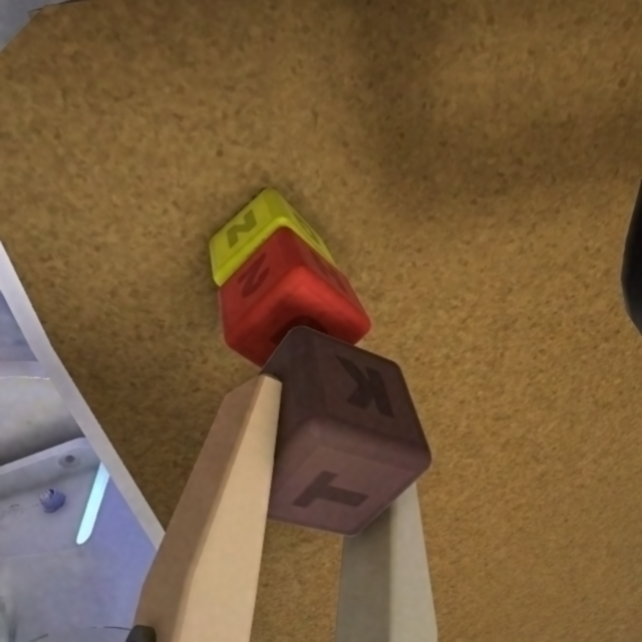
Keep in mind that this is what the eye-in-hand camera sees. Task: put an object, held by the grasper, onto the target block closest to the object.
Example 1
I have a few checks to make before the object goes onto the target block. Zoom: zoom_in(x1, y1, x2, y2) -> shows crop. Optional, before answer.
zoom_in(150, 210, 460, 520)
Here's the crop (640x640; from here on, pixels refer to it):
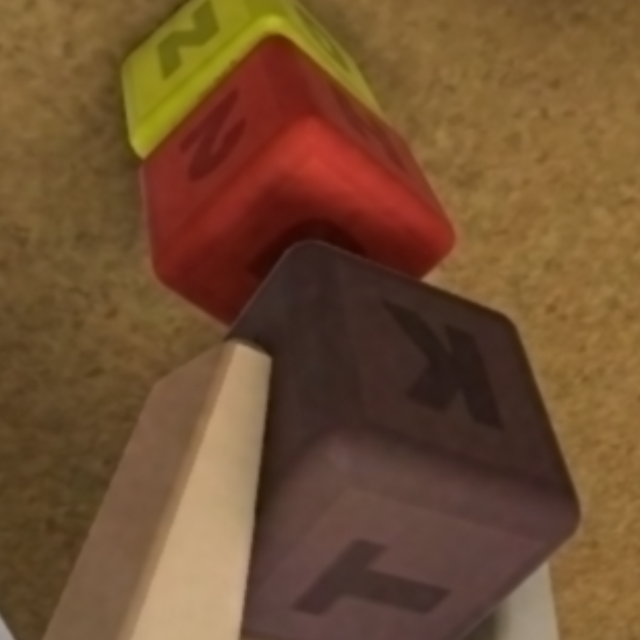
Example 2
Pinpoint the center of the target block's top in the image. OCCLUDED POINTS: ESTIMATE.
(312, 264)
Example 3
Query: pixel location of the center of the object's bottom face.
(342, 356)
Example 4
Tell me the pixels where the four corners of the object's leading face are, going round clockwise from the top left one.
(298, 225), (514, 311), (378, 463), (172, 400)
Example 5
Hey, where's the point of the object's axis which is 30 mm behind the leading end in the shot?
(378, 549)
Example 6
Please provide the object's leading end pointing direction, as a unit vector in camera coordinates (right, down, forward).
[-0.14, -0.63, 0.77]
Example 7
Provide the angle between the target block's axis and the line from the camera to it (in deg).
36 degrees
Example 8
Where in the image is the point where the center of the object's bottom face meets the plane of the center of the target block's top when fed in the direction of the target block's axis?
(313, 272)
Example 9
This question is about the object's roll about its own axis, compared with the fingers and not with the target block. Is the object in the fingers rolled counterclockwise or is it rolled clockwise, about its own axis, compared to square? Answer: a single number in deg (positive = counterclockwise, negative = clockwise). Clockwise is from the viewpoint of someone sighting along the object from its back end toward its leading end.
6
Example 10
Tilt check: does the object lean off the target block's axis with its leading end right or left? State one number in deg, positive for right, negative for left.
6
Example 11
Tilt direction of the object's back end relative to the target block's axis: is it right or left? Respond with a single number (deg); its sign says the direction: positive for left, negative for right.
6
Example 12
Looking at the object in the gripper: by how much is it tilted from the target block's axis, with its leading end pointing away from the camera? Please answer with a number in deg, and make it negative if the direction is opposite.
-5
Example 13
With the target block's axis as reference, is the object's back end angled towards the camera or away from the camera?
away
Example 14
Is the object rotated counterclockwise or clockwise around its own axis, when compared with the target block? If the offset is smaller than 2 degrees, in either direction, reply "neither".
counterclockwise
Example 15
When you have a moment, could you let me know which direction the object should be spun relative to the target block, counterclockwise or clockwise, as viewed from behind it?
Clockwise
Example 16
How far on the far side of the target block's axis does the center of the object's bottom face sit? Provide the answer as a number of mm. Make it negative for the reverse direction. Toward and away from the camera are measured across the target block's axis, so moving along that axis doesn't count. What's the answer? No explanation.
1.6
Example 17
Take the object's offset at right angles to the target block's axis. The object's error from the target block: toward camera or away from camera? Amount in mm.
Away from camera, 1.6 mm.
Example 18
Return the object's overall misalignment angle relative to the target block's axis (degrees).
8 degrees
